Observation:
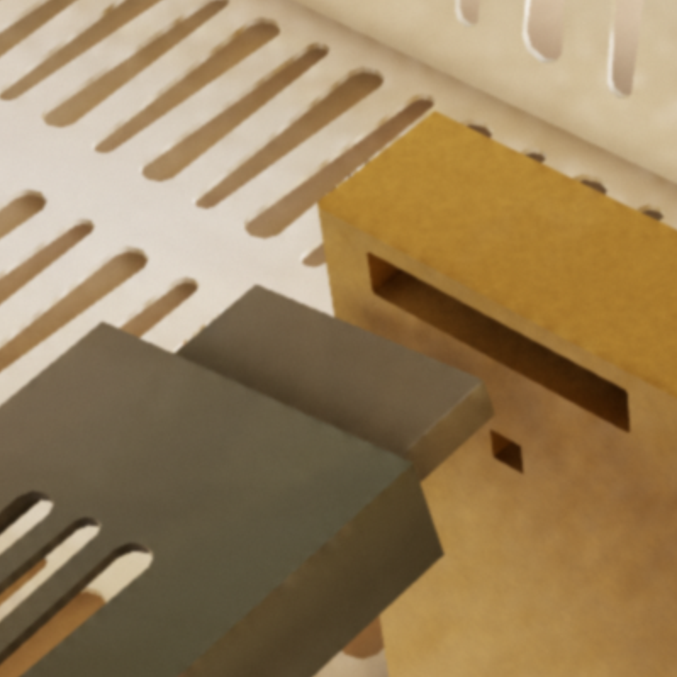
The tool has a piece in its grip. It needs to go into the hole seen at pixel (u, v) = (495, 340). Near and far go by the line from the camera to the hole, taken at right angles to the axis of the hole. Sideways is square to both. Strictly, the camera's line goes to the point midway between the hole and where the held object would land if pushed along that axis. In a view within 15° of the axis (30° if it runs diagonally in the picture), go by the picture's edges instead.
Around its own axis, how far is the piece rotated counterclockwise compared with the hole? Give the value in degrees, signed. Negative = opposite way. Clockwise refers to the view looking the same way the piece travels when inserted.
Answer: 9.2
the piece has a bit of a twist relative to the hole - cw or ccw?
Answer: ccw
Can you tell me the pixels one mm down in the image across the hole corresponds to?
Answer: 8.7
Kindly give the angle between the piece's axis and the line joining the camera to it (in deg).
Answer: 63.5 degrees
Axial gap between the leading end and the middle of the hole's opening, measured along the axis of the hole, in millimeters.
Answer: 8.5 mm
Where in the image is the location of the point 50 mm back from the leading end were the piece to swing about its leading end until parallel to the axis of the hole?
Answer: (61, 600)
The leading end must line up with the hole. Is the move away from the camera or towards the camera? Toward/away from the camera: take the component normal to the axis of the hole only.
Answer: towards
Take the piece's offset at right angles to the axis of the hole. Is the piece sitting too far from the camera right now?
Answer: Yes
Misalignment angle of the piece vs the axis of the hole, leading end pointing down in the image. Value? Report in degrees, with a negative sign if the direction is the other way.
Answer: -1.8
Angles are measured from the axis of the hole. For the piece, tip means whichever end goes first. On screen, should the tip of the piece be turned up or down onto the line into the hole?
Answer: down
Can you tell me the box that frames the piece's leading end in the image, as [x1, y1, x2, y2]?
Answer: [254, 283, 495, 416]
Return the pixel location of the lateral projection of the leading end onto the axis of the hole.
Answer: (445, 381)
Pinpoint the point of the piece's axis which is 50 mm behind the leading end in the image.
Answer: (65, 616)
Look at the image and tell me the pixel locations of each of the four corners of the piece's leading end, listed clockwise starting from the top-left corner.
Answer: (254, 283), (484, 380), (495, 416), (266, 318)
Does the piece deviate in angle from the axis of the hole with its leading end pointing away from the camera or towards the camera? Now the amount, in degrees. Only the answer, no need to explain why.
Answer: towards, 2.7 degrees
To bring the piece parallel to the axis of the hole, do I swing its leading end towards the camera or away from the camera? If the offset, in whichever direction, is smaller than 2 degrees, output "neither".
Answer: away
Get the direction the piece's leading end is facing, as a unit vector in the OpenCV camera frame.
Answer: [0.70, -0.58, 0.42]
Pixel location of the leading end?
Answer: (371, 347)
